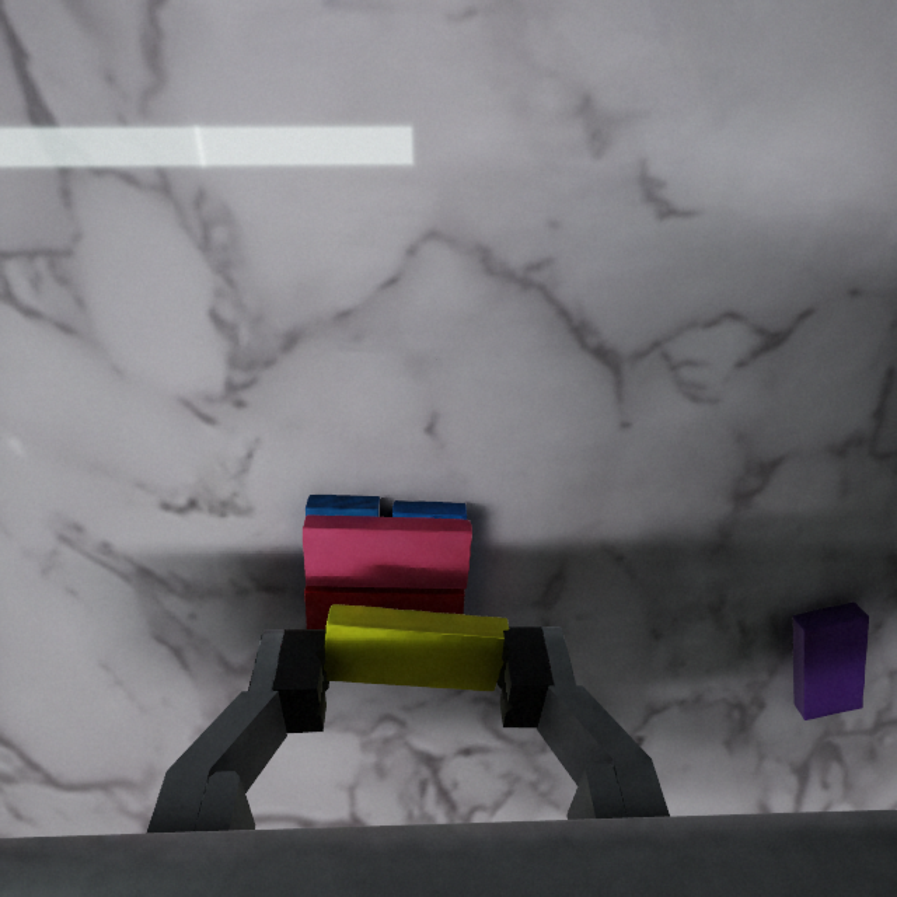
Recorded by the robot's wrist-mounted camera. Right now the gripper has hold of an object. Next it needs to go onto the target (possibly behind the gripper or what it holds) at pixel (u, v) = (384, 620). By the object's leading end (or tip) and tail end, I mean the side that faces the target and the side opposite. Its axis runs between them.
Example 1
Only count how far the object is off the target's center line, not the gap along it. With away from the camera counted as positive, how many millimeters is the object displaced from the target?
-8.4 mm
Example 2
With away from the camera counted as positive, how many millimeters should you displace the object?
8.4 mm
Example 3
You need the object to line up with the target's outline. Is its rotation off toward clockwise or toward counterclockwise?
It's off toward clockwise.
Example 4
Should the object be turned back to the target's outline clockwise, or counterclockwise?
counterclockwise
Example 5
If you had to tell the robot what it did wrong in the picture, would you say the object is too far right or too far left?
I'd say it's too far right.
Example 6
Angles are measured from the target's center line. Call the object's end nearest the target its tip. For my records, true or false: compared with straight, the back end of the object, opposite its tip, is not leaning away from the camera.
False
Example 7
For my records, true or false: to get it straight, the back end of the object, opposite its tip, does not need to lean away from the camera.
True
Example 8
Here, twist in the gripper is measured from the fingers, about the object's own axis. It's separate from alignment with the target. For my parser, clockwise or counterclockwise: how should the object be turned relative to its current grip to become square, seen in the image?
counterclockwise
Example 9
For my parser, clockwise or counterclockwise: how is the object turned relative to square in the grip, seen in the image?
clockwise
